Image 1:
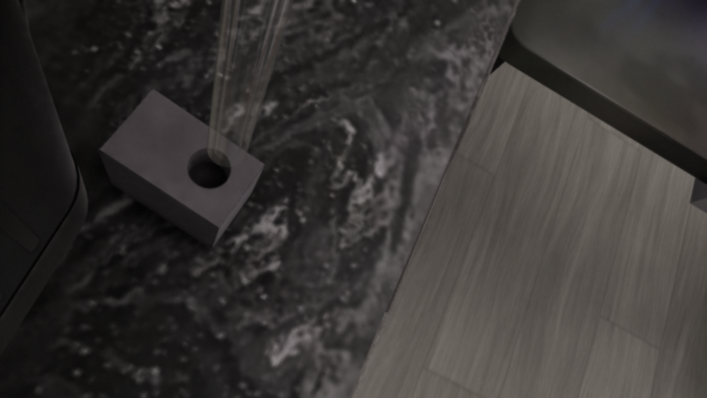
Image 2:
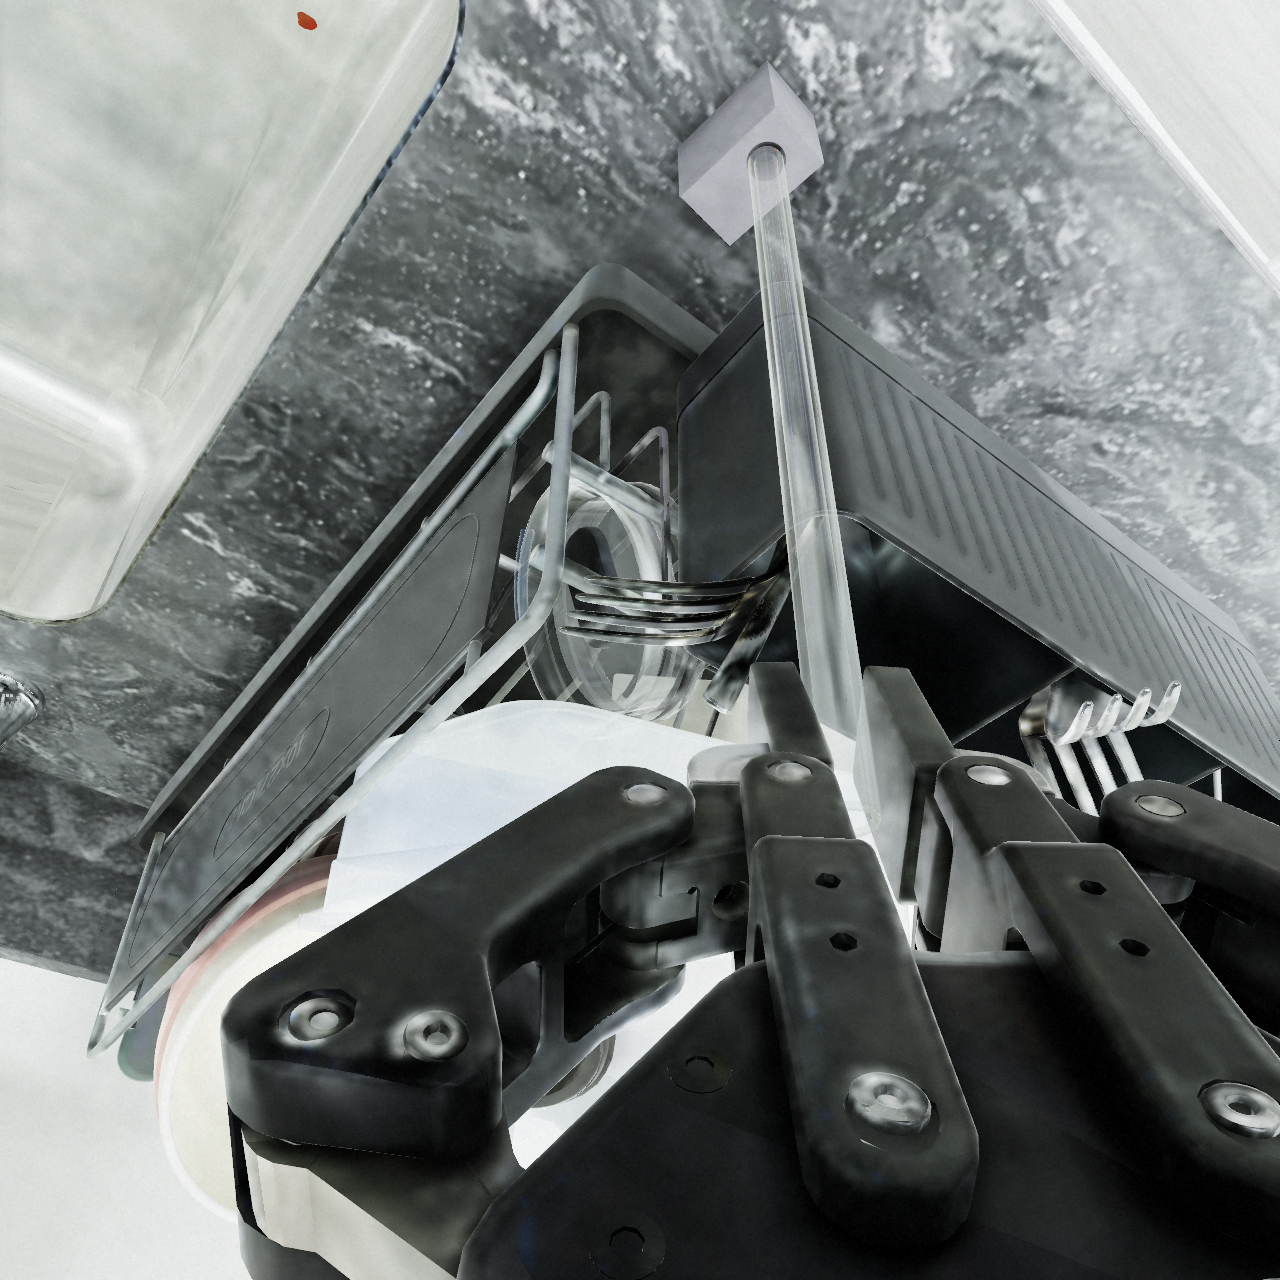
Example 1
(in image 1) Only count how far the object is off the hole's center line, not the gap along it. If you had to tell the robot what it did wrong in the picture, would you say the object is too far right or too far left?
I'd say it's too far right.
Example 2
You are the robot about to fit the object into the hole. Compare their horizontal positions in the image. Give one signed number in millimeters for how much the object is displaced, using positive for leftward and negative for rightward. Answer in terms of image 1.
-3.4 mm
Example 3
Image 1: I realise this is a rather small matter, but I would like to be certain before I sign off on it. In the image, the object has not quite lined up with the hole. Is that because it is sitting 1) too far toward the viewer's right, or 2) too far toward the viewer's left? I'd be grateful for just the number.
1
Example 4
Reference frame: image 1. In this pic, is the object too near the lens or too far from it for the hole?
Too far
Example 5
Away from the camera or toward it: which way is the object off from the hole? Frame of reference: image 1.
away
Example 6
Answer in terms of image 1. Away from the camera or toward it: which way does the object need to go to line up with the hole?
toward
